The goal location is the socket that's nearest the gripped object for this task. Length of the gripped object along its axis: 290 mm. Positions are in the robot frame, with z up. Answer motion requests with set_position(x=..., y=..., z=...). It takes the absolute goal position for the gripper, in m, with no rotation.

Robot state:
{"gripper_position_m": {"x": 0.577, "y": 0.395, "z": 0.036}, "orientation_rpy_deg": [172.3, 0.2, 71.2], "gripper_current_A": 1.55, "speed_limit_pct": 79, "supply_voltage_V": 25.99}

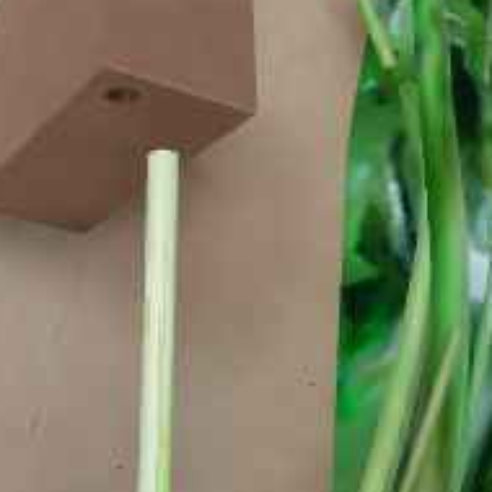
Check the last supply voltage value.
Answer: 25.99 V
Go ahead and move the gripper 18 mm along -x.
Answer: set_position(x=0.559, y=0.395, z=0.036)
